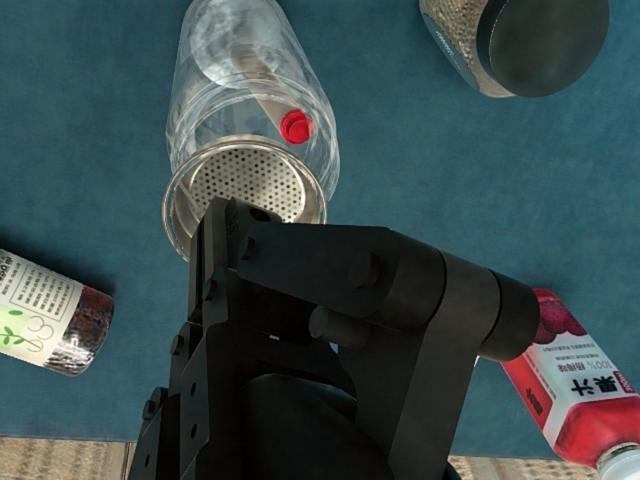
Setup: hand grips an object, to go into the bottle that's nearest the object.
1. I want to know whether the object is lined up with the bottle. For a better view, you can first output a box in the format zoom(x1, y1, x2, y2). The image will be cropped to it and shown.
zoom(50, 0, 420, 370)
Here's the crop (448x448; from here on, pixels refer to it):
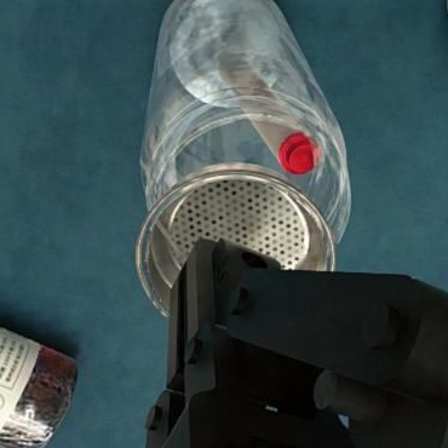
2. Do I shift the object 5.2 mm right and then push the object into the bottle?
No. Tilt the object's tail end 3 deg right and 2 deg farther from the camera, pivoting on its leading end. Then make that move, and slide it straight in.
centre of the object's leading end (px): (237, 239)
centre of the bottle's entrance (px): (252, 209)
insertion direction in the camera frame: [-0.16, -0.55, 0.82]
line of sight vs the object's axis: 27 deg
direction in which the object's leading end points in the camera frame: [-0.10, -0.52, 0.85]
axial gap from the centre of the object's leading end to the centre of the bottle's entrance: 15.8 mm
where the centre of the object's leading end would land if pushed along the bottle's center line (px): (234, 213)
